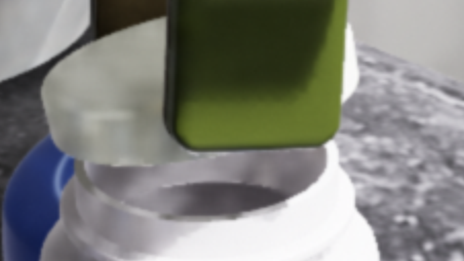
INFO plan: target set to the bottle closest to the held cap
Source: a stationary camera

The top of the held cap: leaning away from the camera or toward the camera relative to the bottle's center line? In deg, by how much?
away, 6°
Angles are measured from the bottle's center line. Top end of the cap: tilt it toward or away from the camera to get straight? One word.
toward
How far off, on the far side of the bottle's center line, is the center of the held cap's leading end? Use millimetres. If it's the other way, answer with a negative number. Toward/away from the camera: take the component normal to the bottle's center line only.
0.6
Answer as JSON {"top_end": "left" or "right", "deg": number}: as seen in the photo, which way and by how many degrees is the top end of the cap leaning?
{"top_end": "left", "deg": 10}
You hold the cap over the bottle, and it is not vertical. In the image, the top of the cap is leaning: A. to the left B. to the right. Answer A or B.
A
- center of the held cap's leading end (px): x=205, y=103
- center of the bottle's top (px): x=206, y=156
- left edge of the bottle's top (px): x=72, y=160
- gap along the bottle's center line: 7.9 mm
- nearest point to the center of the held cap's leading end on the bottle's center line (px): x=205, y=104
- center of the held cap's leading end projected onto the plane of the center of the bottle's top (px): x=206, y=154
